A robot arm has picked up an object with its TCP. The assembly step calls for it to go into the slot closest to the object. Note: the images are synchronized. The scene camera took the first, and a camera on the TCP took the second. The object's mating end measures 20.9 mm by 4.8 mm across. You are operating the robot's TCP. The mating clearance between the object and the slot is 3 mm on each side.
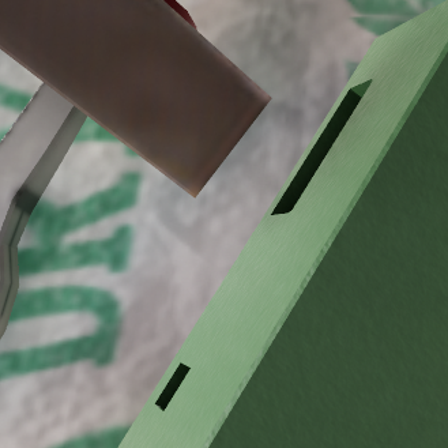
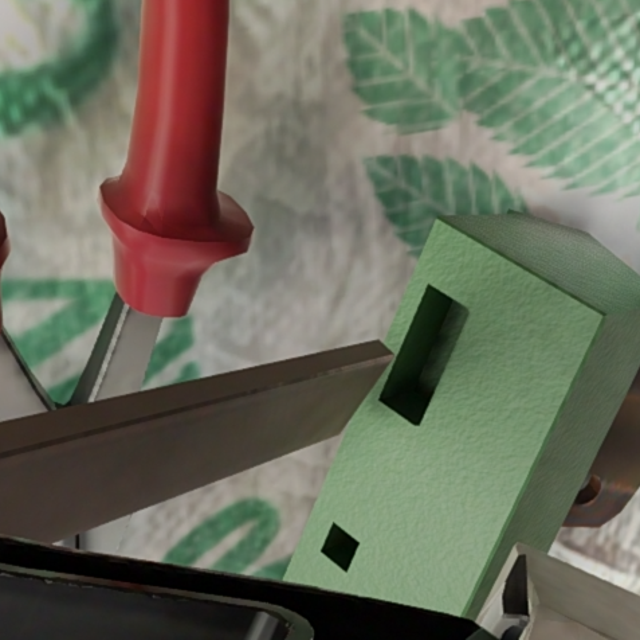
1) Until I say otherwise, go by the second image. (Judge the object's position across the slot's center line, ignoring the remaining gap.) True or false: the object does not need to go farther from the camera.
True
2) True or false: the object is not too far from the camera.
False
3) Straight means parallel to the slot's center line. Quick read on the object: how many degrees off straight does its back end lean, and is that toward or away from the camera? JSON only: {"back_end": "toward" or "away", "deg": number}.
{"back_end": "toward", "deg": 6}
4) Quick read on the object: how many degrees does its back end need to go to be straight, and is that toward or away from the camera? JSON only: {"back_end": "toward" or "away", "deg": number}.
{"back_end": "away", "deg": 6}
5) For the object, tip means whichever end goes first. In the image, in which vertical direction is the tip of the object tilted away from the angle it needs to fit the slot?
Up
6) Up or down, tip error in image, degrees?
Up 2°
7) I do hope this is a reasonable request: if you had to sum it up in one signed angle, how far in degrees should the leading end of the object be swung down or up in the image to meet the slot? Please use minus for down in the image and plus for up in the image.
-2°
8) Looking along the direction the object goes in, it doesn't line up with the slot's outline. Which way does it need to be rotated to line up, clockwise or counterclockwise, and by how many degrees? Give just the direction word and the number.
counterclockwise 11
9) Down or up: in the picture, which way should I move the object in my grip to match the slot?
up
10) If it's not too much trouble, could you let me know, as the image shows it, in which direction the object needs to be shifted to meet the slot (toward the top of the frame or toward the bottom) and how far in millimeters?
Toward the top of the frame, 3.3 mm
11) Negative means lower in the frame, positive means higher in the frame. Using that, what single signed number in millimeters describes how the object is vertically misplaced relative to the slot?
-3.3 mm
